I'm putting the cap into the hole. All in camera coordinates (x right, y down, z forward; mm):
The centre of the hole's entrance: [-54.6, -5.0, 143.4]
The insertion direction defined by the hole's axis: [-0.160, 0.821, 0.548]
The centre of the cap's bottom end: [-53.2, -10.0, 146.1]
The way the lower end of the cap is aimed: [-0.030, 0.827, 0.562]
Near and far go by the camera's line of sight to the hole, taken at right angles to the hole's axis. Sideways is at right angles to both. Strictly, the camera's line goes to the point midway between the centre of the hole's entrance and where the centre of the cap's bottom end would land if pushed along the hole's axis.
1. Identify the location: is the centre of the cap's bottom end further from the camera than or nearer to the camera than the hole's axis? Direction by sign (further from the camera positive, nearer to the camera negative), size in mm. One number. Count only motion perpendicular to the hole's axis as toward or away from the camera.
4.4
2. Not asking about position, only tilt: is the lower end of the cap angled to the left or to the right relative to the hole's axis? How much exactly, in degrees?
Right, 7°
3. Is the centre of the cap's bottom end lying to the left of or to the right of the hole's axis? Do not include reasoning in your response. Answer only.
Right
